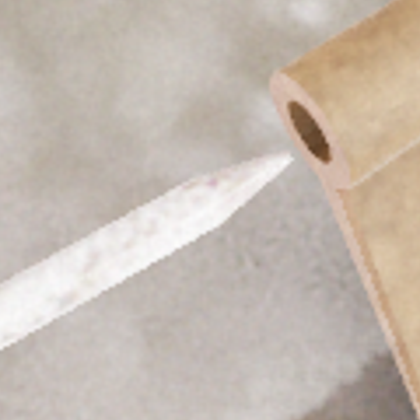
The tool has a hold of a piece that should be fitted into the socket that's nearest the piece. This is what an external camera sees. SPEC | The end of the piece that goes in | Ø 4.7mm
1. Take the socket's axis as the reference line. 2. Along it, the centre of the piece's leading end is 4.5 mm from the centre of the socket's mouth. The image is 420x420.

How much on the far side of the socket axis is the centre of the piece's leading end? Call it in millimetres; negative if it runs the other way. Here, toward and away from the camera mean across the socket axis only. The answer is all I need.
-5.2

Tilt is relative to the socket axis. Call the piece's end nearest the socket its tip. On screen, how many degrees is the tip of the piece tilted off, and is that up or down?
4°, down

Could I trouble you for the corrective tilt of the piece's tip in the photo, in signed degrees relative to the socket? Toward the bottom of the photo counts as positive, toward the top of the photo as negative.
-4°

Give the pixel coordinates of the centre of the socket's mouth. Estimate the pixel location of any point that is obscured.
(309, 131)

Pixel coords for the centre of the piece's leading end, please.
(289, 155)

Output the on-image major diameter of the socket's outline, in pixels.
73

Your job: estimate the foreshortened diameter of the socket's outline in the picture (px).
22

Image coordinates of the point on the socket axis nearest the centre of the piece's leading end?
(271, 156)

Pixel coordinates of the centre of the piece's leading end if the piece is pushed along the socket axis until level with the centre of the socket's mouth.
(327, 130)
